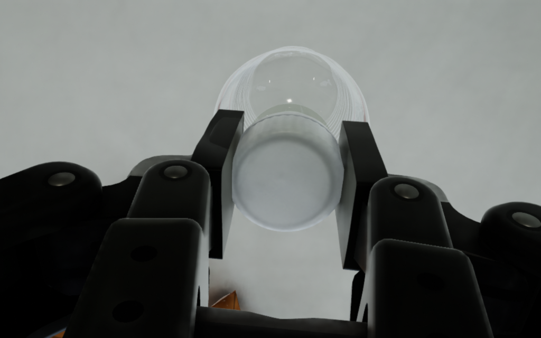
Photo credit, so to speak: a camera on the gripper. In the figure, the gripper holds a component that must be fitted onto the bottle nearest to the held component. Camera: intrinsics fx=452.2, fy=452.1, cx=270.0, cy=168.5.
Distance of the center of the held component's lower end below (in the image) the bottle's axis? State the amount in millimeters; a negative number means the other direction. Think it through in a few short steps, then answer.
Leading end at (287, 162), bottle at (289, 148)
Gap along the axis ≈ 30.0 mm
Pushed straight on, it lands at (288, 139)
Its miss has a component of 9.1 px toward the top of the picture
Scale that way ≈ 2.94 px/mm
Offset = 9.1 / 2.94 = 3.1 mm
=> -3.1
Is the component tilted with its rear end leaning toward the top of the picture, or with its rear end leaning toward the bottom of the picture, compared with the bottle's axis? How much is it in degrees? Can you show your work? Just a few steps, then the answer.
Leading end at (287, 162)
10 mm back along its center line: (286, 176)
If it were straight, that would be at (286, 172)
The difference has a component of 3.7 px toward the bottom of the picture
At about 3.88 px/mm, that's 3.7 / 3.88 = 1.0 mm
Its rear end leans asin(1.0 / 10) = 6° that way, so its leading end points toward the top of the picture
=> down, 6°
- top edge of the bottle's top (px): (289, 103)
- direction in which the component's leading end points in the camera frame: [0.05, -0.36, 0.93]
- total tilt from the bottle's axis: 5°
